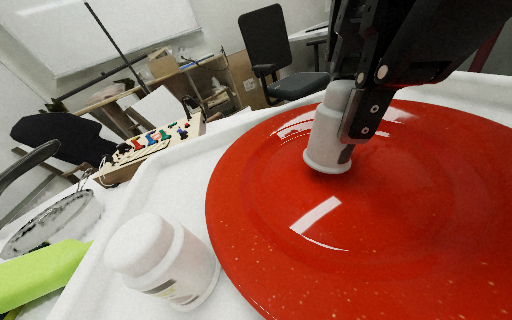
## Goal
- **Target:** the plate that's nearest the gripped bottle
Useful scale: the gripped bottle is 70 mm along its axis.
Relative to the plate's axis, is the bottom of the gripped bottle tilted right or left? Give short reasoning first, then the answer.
Bottom at [325, 159]
50 mm back along its center line: [341, 109]
If it were straight, that would be at [325, 112]
The difference has a component of 17.0 px right
At about 1.4 px/mm, that's 17.0 / 1.4 = 12.1 mm
Its top leans asin(12.1 / 50) = 14° that way, so its bottom points left
Answer: left
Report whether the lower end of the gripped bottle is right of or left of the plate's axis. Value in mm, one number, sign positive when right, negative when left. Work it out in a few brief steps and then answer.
Bottom at [325, 159], plate at [329, 164]
Gap along the axis ≈ 5.9 mm
Pushed straight in, it lands at [325, 163]
Its miss has a component of 4.1 px left
Scale that way ≈ 1.08 px/mm
Offset = 4.1 / 1.08 = 3.8 mm
Answer: -3.8
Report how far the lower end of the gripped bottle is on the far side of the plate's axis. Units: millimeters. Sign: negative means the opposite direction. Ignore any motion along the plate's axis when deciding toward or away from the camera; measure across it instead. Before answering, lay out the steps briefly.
Bottom at [325, 159], plate at [329, 164]
Gap along the axis ≈ 5.9 mm
Pushed straight in, it lands at [325, 163]
Its miss has a component of 0.8 px away from the camera
Scale that way ≈ 0.68 px/mm
Offset = 0.8 / 0.68 = 1.2 mm
Answer: 1.2
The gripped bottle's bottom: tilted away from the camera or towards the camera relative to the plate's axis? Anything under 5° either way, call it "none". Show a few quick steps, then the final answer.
If it were straight, the gripped bottle would be seen about 48° from end-on
It's seen about 55° from end-on
Its top leans 55 - 48 = 7° away from the camera, so its bottom points towards the camera
Answer: towards
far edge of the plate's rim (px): [329, 118]
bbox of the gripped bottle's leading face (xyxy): [302, 146, 350, 174]
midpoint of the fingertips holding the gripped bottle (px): [340, 129]
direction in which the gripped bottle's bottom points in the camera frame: [0.02, 0.78, 0.62]
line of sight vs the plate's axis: 47°
